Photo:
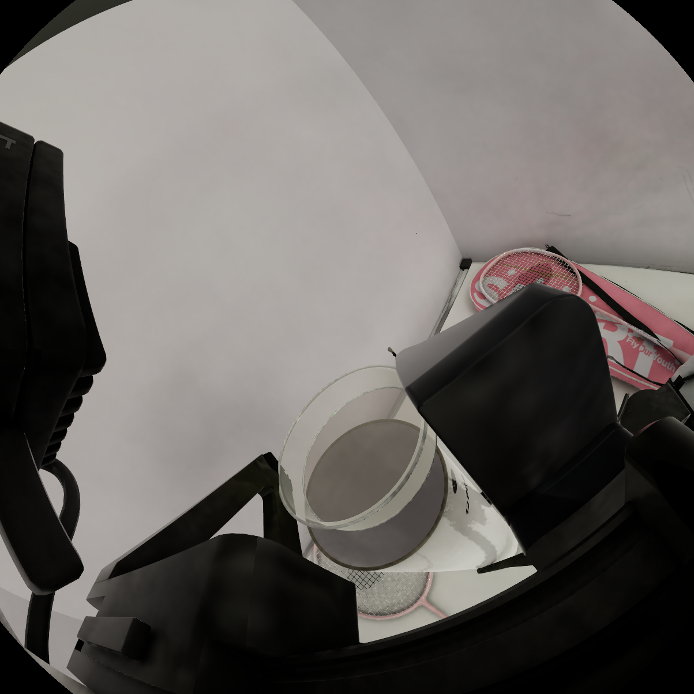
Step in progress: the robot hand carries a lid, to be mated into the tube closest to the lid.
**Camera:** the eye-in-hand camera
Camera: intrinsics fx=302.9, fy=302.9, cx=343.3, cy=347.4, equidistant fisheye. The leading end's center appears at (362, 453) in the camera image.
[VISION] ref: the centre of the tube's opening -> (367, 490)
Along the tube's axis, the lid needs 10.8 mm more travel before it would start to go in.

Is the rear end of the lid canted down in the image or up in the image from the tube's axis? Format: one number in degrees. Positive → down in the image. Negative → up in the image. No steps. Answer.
-1

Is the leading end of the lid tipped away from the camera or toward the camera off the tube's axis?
toward

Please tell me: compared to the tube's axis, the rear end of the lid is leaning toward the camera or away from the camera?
away

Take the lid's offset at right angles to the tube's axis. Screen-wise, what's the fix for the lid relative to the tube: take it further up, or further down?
Take it further down on the screen.

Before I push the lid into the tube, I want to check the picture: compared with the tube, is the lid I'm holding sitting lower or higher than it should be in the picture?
higher

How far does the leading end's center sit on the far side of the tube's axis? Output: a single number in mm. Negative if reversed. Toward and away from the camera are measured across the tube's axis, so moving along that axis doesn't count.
4

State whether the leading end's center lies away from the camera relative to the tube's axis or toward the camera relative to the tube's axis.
away

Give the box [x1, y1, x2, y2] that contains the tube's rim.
[307, 421, 443, 567]

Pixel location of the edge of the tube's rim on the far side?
(320, 459)

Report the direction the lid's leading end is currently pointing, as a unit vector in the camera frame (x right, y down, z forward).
[0.61, 0.63, 0.49]

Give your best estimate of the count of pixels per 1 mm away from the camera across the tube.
2.1

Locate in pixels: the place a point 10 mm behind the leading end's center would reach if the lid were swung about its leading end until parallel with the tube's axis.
(348, 443)

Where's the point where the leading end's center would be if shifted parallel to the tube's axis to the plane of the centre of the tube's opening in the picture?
(376, 462)
